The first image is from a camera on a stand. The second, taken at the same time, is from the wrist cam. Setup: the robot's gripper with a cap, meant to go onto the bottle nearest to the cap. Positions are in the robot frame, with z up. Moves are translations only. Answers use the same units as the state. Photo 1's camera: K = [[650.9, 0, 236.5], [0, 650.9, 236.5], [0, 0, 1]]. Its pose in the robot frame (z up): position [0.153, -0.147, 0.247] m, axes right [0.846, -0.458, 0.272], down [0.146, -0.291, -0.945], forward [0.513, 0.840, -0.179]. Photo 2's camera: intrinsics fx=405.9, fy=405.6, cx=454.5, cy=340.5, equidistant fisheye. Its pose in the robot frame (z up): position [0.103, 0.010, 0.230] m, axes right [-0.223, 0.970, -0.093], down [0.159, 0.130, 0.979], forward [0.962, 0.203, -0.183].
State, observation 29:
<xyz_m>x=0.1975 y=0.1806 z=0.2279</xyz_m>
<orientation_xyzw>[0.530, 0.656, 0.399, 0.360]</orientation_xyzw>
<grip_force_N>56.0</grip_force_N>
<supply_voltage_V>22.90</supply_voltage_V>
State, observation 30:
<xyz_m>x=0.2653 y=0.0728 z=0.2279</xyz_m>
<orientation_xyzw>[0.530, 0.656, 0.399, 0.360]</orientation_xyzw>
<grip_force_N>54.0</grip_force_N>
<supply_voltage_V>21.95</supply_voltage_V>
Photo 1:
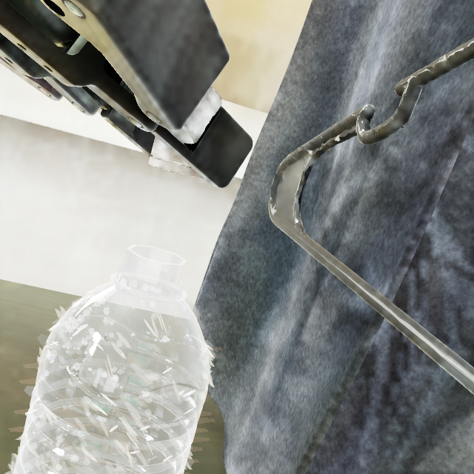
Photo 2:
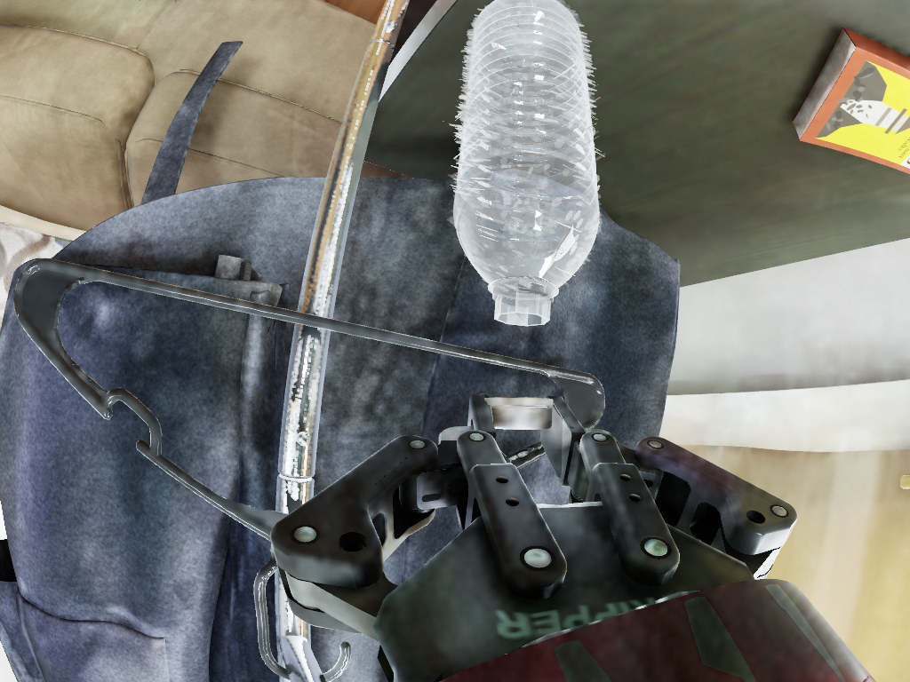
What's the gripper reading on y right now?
0.0728 m
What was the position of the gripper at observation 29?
x=0.1975 y=0.1806 z=0.2279
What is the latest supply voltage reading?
21.95 V
